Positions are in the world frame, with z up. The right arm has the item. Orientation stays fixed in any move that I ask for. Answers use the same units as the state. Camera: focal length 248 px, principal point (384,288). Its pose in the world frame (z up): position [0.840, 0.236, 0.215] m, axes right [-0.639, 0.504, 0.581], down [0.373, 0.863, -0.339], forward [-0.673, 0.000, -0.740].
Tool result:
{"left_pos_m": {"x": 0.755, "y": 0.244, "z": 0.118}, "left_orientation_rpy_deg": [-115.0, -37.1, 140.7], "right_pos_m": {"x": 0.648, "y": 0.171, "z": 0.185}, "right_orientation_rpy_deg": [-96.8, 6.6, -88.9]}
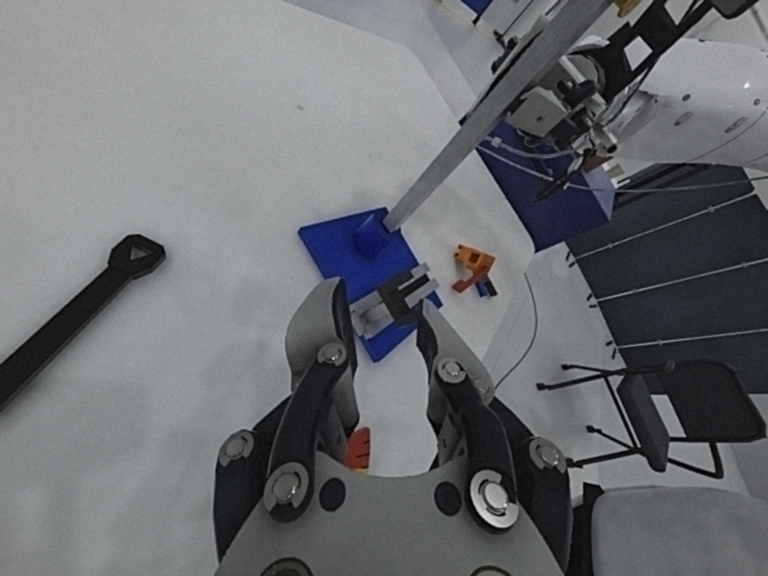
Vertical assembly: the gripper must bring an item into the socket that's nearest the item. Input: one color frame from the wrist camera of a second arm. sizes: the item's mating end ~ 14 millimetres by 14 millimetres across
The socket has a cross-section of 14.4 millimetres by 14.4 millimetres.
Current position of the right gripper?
{"x": 0.648, "y": 0.171, "z": 0.185}

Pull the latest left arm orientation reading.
[-115.0, -37.1, 140.7]

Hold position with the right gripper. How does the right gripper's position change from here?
{"x": 0.000, "y": 0.000, "z": 0.000}
